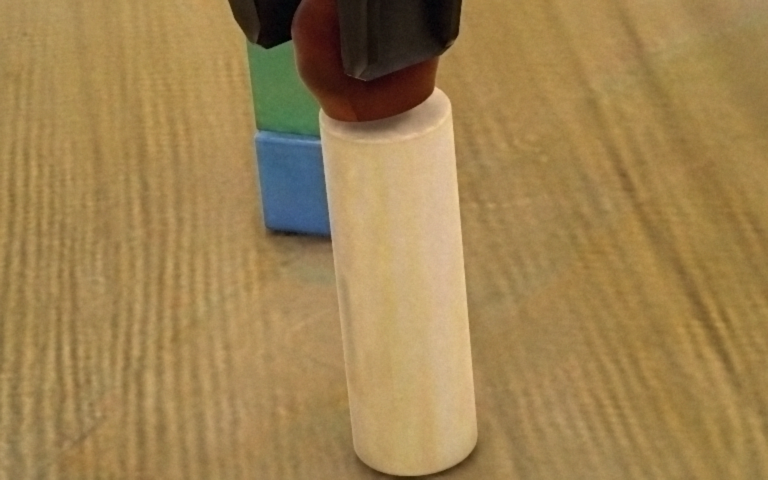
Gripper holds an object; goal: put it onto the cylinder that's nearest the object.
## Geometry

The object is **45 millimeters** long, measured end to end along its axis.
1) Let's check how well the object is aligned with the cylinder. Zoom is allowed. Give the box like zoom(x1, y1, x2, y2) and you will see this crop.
zoom(230, 0, 510, 280)
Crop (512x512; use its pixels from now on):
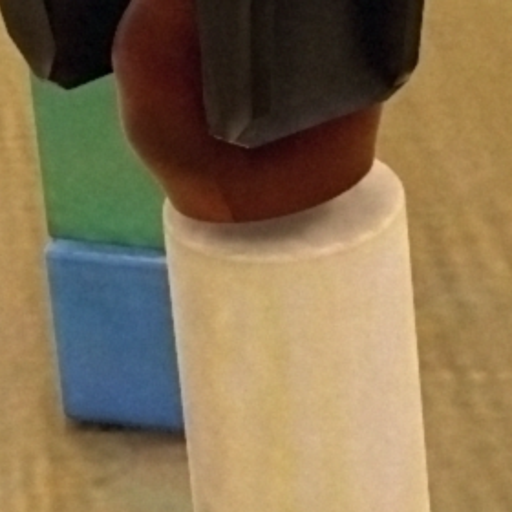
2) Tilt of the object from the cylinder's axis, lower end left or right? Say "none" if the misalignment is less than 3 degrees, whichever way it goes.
right
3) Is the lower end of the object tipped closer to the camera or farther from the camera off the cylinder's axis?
closer
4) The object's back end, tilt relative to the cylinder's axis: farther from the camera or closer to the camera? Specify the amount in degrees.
farther, 4.1 degrees
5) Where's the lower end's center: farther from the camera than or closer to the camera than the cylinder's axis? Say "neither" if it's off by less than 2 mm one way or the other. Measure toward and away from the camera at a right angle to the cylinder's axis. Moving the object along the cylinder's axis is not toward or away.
neither
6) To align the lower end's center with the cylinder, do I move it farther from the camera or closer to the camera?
farther
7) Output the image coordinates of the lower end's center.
[271, 176]
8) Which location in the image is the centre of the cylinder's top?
[282, 196]
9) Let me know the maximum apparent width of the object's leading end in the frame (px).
216 px
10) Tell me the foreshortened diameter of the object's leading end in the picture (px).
84 px
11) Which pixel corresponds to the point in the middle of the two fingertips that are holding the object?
[219, 98]
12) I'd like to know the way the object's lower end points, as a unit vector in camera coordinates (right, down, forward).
[0.21, 0.88, 0.43]
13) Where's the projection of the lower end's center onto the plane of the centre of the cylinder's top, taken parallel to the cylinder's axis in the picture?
[274, 202]
